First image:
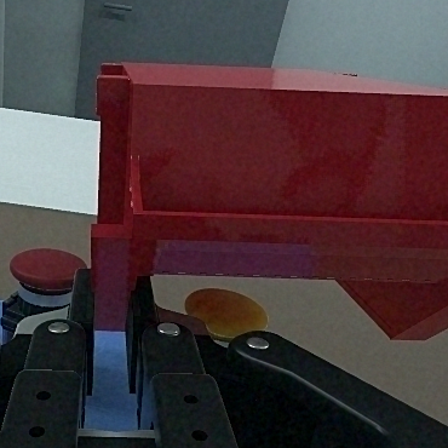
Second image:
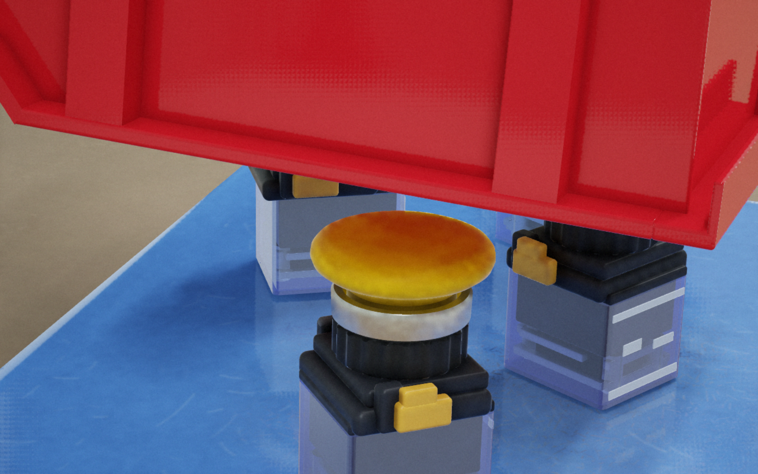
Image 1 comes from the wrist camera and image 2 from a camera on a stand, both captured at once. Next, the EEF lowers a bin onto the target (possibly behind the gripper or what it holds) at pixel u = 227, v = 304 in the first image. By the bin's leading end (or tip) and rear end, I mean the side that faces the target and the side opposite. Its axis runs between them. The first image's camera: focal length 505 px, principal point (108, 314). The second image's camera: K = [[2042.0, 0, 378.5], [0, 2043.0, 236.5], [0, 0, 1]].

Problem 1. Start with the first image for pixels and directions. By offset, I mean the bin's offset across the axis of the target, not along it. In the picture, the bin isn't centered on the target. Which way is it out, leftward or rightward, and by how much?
Leftward, 9.7 mm
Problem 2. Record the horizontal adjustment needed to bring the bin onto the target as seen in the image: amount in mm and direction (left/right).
9.7 mm right
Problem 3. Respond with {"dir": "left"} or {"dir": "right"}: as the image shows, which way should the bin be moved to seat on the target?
{"dir": "right"}
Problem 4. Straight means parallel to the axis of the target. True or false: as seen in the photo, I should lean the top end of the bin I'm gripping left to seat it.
False
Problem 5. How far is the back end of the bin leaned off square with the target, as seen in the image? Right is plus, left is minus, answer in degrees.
-5.8°
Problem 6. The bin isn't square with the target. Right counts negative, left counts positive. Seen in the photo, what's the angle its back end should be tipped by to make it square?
-5.8°
